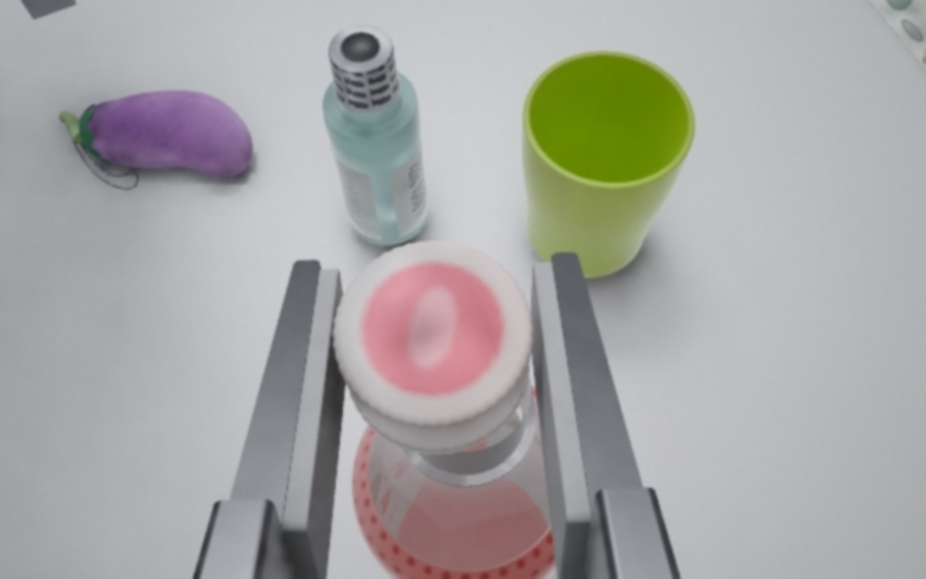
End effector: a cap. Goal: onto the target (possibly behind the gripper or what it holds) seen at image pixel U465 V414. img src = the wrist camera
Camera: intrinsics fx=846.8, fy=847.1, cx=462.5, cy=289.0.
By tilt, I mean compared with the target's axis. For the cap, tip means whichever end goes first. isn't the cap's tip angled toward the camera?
no
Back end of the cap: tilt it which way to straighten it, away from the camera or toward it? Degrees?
Away from the camera, 4°
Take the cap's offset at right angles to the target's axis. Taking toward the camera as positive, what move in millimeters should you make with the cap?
-5.1 mm
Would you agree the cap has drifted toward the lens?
Yes
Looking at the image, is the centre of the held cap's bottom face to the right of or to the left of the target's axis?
Left
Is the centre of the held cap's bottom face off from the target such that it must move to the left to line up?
No
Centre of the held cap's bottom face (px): [437, 364]
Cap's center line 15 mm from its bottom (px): [433, 334]
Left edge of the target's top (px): [393, 419]
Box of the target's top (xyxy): [394, 348, 536, 485]
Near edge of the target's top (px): [470, 485]
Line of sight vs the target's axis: 18°
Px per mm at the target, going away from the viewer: 4.5
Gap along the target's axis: 42.2 mm
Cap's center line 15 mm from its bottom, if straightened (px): [433, 327]
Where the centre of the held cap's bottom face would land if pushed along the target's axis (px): [445, 439]
